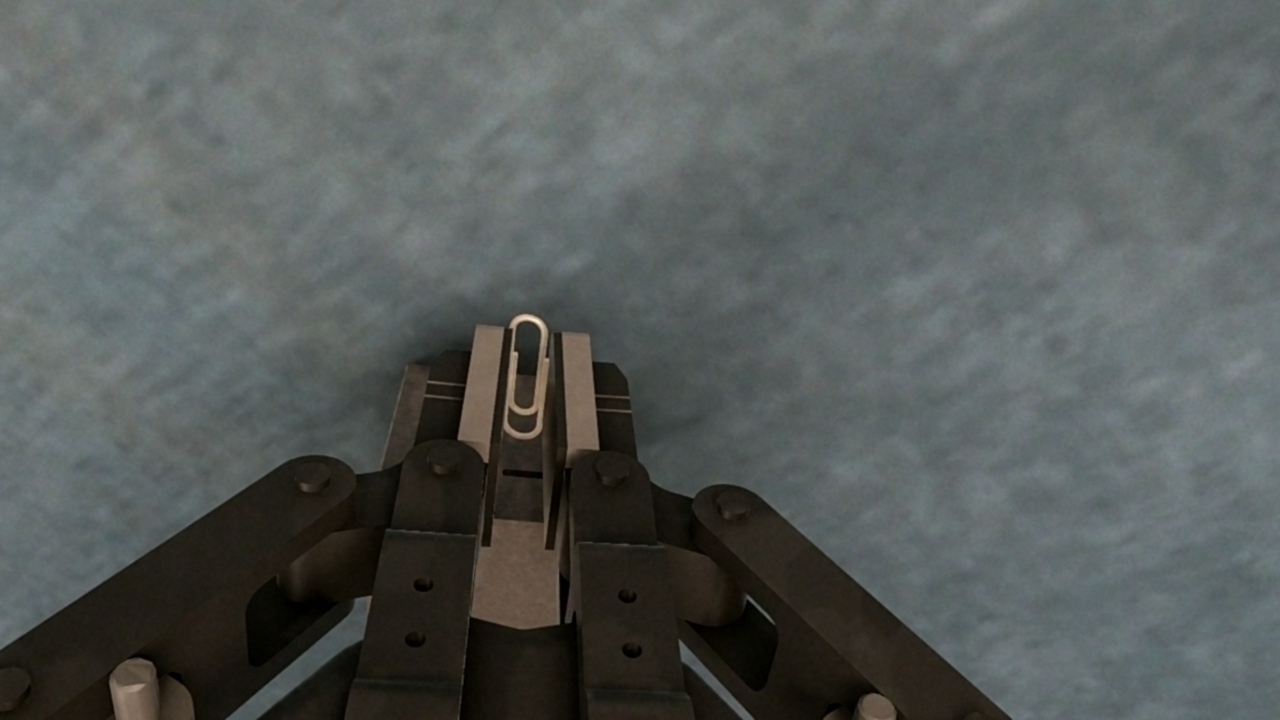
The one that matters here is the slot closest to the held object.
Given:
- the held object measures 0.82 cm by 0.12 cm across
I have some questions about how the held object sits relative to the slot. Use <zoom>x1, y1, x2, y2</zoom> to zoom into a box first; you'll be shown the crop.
<zoom>380, 270, 630, 520</zoom>
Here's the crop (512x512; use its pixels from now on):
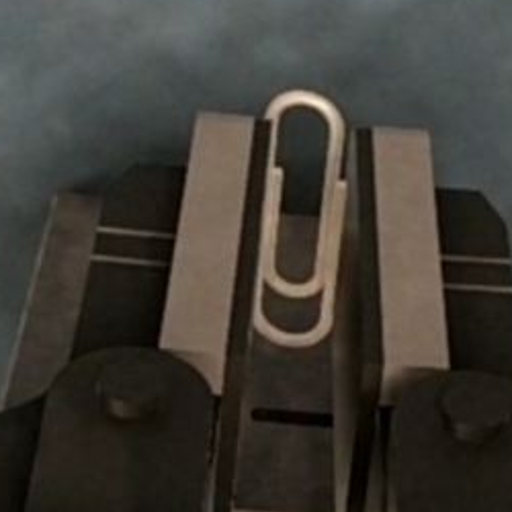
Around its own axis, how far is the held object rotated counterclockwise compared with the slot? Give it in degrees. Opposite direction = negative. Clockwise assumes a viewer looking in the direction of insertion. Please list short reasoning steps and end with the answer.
Across its leading end, its midline runs from (254,337) to (319,350)
Matched to the slot, that would run from (254,341) to (319,347)
So it's rolled about 10° clockwise
Answer: -10
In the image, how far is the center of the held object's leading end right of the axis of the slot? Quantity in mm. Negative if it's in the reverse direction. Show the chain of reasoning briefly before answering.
Leading end at (287,344), slot at (298,418)
Gap along the axis ≈ 5.4 mm
Pushed straight in, it lands at (282,388)
Its miss has a component of 18.0 px left
Scale that way ≈ 10.41 px/mm
Offset = 18.0 / 10.41 = 1.7 mm
Answer: -1.7
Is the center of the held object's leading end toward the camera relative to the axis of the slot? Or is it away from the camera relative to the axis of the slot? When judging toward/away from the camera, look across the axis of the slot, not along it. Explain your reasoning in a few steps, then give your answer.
Leading end at (287,344), slot at (298,418)
Gap along the axis ≈ 5.4 mm
Pushed straight in, it lands at (282,388)
Its miss has a component of 28.7 px away from the camera
Scale that way ≈ 6.54 px/mm
Offset = 28.7 / 6.54 = 4.4 mm
Answer: away
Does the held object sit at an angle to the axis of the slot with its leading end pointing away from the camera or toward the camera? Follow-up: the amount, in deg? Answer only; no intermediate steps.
1° away
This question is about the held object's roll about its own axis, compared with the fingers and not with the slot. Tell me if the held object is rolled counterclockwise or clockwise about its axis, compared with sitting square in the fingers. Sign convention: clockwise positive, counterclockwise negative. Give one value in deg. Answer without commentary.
12
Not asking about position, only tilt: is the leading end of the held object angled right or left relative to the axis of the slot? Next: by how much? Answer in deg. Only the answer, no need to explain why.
0°
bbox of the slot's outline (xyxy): [249, 407, 345, 429]
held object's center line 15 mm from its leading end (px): (300,217)
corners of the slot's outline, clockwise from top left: (251,407), (345,415), (345,429), (249,420)
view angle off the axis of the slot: 51°
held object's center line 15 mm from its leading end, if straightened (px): (299,215)
